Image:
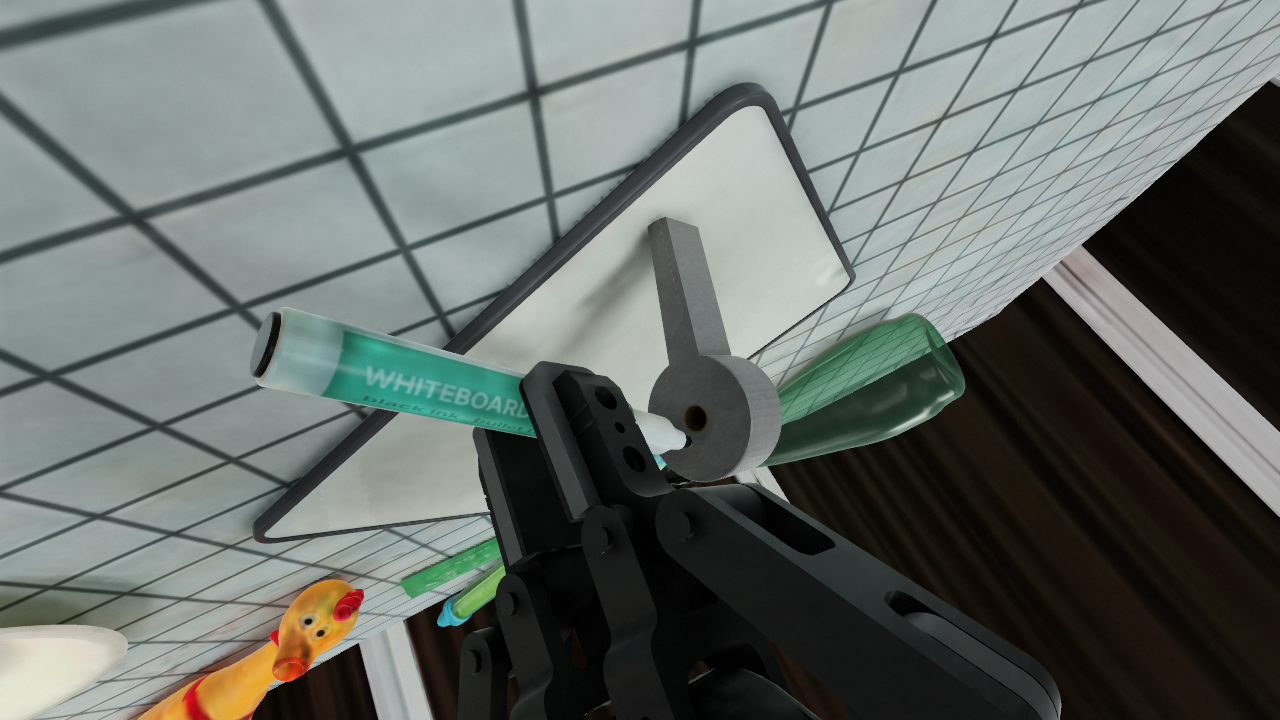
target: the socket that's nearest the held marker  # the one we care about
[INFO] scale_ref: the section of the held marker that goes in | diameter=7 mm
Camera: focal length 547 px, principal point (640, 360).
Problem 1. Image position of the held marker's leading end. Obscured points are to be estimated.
(692, 443)
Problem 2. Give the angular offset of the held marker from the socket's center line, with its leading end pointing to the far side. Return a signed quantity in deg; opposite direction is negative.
-1
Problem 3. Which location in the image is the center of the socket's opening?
(695, 418)
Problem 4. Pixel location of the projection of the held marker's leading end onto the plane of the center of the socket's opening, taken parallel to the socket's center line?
(698, 442)
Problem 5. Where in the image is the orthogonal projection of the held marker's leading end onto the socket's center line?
(689, 419)
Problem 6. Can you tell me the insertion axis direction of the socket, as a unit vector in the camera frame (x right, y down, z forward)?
[0.65, 0.00, 0.76]
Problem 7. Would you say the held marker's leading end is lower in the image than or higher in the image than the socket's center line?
Lower
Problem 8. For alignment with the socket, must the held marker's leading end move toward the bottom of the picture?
No
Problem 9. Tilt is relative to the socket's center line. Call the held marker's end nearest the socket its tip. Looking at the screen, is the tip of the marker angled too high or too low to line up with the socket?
Too low
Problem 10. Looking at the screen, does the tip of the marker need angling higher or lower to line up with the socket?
Higher
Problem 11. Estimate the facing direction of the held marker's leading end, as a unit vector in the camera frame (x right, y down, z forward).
[0.69, 0.25, 0.68]
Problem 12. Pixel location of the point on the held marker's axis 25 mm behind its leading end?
(640, 431)
